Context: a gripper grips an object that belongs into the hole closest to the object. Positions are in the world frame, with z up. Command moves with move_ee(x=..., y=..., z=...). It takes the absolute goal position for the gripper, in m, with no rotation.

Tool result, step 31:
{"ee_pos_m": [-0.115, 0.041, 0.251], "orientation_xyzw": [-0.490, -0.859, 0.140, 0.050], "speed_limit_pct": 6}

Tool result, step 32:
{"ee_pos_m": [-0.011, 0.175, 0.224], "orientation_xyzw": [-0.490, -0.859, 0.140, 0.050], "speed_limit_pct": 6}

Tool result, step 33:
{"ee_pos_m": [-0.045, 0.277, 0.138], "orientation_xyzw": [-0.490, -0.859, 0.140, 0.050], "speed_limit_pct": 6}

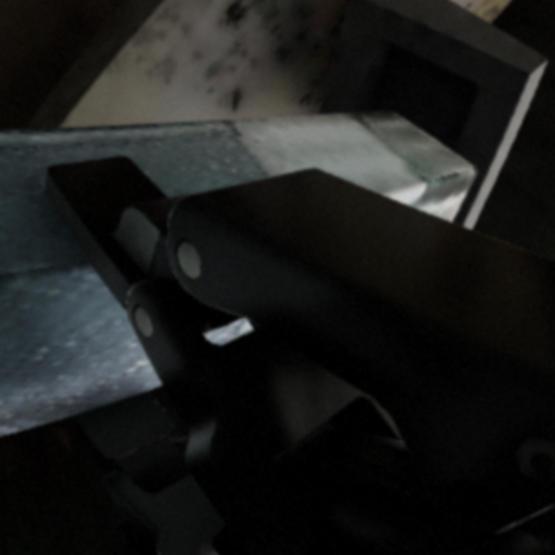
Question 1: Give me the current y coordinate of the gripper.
0.277
